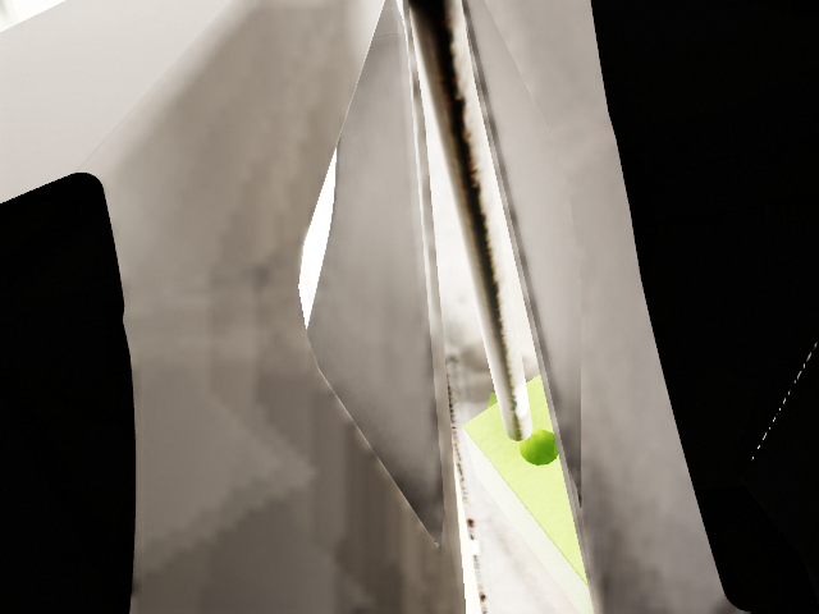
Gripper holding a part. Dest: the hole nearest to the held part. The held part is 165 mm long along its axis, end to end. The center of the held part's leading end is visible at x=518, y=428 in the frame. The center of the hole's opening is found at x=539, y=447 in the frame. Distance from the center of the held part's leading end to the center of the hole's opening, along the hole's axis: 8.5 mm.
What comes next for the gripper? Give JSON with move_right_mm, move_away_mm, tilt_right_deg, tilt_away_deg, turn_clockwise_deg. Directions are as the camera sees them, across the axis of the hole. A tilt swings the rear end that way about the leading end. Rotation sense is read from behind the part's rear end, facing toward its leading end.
{"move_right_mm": 4.5, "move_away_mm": -1.5, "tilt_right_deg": 1, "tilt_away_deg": 6, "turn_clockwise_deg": 0}
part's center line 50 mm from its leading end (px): x=499, y=330
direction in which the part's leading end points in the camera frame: [0.20, 0.52, 0.83]
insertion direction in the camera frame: [0.19, 0.60, 0.78]
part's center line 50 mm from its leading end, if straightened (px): x=499, y=309
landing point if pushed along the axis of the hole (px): x=521, y=444
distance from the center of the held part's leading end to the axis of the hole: 4.8 mm
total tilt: 5.8°
